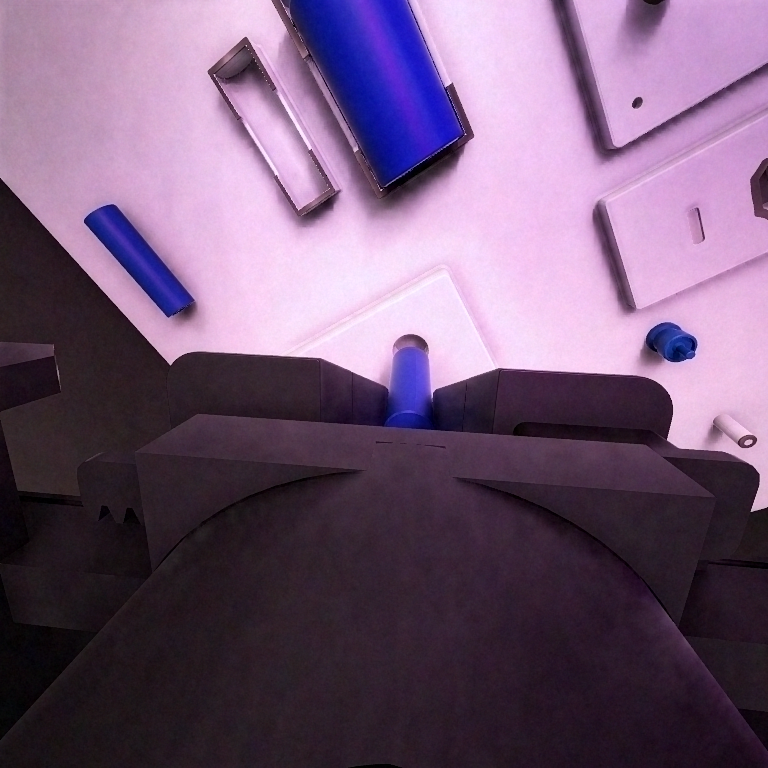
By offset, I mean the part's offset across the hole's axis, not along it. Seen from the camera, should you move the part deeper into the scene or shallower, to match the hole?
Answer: Deeper
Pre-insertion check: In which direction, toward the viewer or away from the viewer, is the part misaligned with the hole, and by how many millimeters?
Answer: Toward the viewer, 2 mm
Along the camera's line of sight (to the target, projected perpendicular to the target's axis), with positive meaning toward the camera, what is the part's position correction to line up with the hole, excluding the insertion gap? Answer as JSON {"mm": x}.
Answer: {"mm": -2}
